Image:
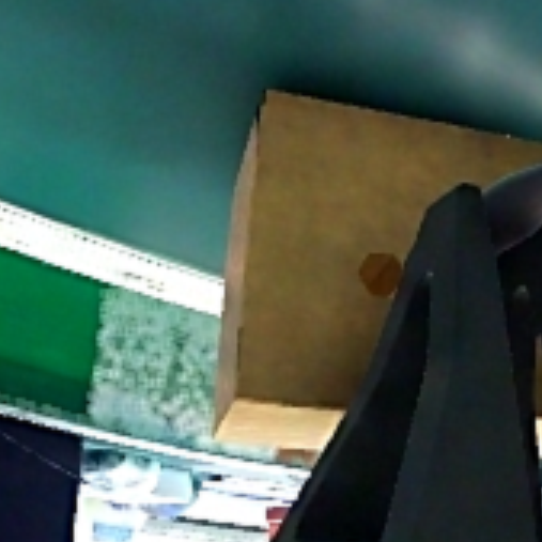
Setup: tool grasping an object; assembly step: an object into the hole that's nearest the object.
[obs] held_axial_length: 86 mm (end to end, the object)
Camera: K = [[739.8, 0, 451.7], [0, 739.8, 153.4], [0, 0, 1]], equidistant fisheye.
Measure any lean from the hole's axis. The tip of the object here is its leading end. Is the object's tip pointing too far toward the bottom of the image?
No

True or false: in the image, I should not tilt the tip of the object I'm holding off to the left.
True

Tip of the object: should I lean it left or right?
Right.

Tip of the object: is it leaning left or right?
Left.

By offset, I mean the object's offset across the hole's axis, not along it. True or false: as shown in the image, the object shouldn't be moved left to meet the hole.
False
